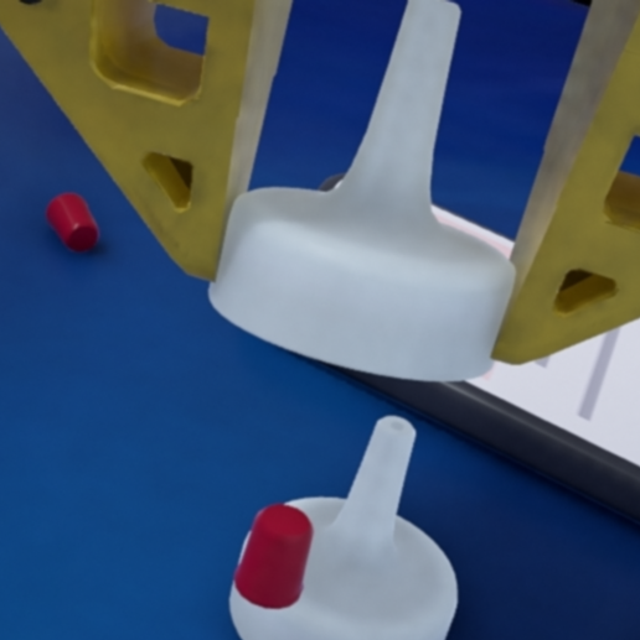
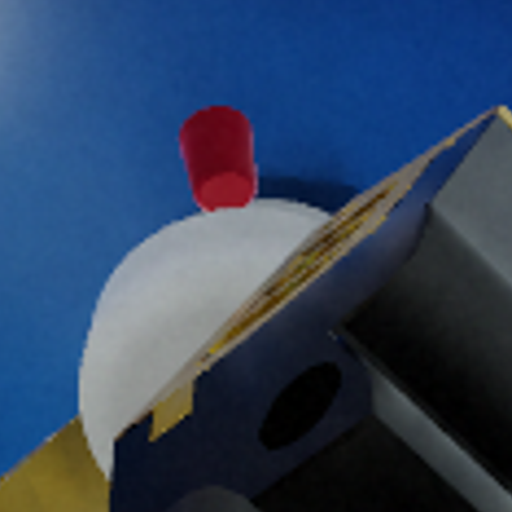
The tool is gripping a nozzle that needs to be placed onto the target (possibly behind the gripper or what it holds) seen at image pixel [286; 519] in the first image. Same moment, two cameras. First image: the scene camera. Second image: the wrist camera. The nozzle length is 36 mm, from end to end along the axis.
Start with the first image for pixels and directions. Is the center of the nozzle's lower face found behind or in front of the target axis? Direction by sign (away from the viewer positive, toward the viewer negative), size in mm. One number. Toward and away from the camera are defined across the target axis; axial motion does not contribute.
1.4
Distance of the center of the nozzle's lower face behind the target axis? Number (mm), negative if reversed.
1.4
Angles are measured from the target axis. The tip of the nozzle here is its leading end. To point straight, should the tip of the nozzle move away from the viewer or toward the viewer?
away
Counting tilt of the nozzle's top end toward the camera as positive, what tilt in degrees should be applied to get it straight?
15°
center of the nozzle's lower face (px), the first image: (351, 327)
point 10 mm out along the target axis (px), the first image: (305, 452)
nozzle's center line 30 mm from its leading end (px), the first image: (421, 57)
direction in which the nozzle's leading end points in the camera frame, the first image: [-0.24, 0.92, 0.30]
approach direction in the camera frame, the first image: [-0.23, 0.81, 0.54]
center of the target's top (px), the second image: (226, 194)
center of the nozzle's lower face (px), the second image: (255, 352)
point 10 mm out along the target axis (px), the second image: (236, 254)
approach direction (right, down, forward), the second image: [-0.06, -0.67, 0.74]
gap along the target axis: 26.7 mm
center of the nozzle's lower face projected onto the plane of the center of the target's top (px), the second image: (224, 181)
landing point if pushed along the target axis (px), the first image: (297, 515)
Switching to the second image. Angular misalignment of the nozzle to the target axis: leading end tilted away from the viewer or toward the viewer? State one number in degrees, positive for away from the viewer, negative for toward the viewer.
12
